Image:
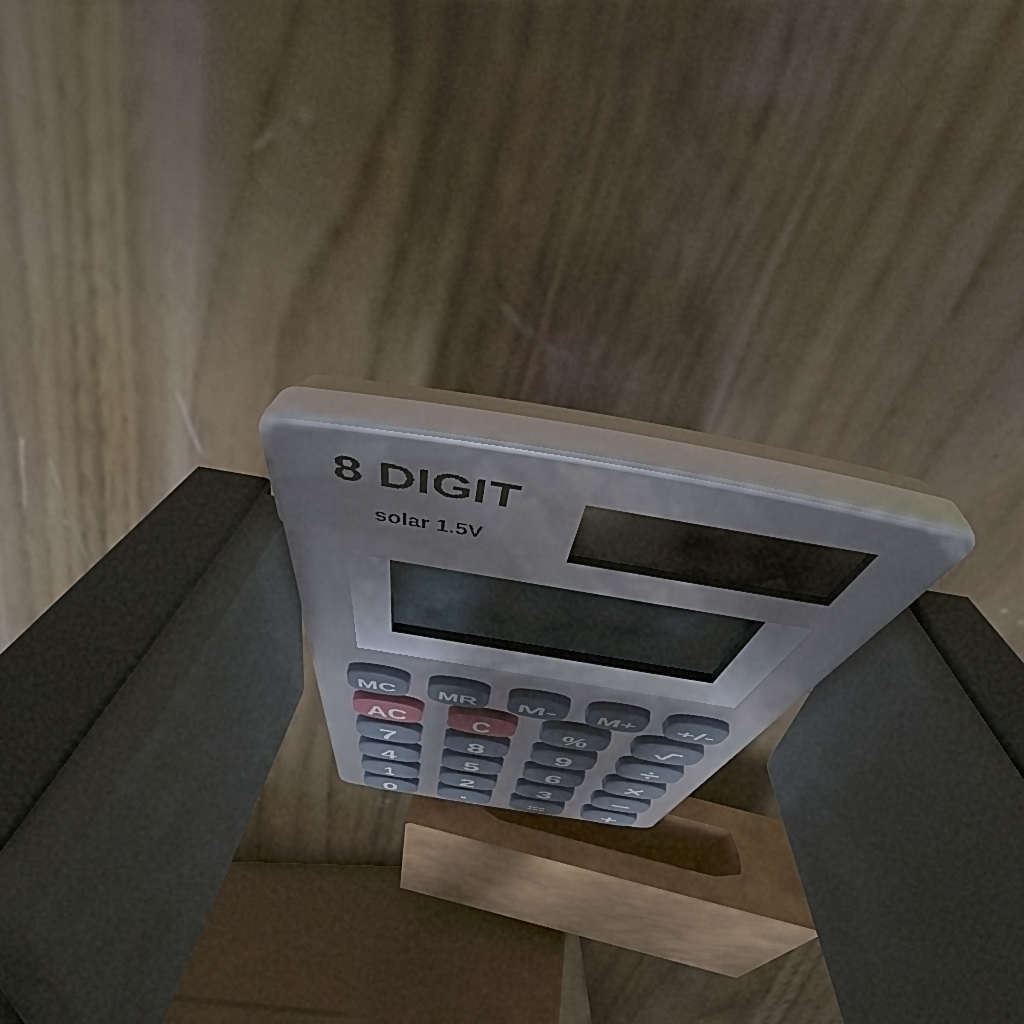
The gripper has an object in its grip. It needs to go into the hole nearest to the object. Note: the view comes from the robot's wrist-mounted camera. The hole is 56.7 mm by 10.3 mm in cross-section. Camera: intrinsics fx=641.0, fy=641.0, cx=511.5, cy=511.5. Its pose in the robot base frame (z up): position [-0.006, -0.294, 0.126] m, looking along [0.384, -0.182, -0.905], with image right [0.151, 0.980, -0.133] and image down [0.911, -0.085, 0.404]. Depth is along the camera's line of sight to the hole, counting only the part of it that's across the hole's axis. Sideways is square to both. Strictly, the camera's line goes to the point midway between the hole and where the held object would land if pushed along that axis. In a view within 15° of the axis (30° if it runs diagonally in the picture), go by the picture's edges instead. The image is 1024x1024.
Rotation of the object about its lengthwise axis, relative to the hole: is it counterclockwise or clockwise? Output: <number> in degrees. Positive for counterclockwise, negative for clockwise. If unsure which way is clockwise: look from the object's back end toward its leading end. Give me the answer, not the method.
6

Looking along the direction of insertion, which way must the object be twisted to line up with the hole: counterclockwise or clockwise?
clockwise

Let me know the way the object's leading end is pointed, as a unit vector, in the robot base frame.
[0.85, -0.32, -0.42]

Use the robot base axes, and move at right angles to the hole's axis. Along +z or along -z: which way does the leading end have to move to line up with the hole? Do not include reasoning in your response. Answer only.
-z

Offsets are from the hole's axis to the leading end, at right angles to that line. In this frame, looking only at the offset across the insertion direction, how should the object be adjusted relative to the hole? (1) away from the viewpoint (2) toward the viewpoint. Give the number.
1

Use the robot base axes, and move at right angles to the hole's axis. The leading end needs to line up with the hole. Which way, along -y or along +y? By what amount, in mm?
+y, 25 mm

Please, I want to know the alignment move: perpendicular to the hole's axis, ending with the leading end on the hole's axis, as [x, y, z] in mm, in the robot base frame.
[6.2, 25.1, -8.6]

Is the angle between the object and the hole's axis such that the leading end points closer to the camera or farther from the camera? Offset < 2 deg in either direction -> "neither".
farther
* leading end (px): (497, 789)
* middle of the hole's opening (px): (609, 823)
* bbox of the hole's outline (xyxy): [478, 770, 740, 875]
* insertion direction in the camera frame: [-0.15, 0.70, 0.69]
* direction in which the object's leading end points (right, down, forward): [-0.13, 0.63, 0.76]
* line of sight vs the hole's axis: 25 deg
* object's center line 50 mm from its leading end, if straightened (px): (549, 626)
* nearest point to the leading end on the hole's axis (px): (640, 776)
